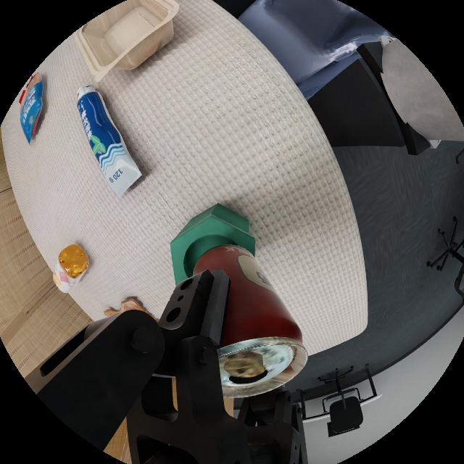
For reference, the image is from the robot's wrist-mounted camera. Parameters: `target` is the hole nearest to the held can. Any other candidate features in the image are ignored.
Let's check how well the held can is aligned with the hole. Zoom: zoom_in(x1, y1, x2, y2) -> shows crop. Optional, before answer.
zoom_in(130, 200, 350, 420)
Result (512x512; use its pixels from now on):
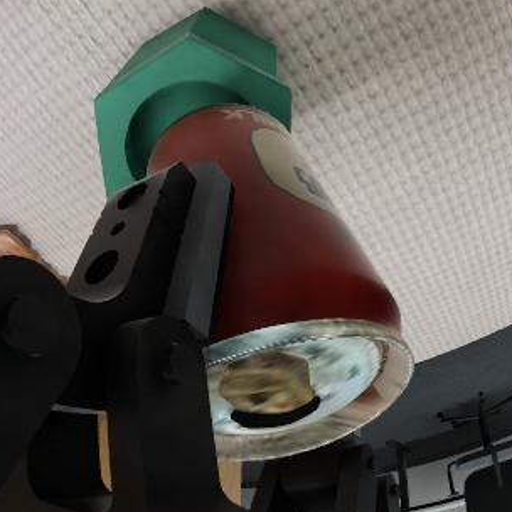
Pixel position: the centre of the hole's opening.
(195, 150)
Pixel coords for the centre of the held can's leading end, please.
(224, 174)
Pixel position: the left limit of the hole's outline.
(125, 158)
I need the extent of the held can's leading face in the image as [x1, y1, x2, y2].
[147, 102, 298, 235]
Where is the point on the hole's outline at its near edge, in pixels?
(185, 80)
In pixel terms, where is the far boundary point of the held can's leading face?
(231, 234)
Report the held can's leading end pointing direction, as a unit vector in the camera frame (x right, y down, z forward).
[-0.14, -0.27, 0.95]
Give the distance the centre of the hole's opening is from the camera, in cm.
15.6 cm
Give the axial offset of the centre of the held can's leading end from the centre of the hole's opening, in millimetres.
18.9
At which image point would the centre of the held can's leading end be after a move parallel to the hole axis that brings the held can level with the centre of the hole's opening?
(220, 154)
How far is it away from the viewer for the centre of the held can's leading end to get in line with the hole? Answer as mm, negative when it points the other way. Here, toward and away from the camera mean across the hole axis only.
-3.2
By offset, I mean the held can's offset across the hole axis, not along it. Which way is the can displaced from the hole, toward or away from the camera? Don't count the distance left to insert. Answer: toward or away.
away
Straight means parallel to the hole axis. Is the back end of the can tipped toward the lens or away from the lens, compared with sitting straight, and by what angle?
Away from the lens, 6°
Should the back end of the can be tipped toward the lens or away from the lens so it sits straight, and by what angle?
Toward the lens, 6°
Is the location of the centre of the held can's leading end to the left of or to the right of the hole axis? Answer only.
right
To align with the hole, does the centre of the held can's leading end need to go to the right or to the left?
left
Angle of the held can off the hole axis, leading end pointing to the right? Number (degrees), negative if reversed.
-1
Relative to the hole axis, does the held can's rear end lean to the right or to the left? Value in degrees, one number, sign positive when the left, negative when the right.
-1
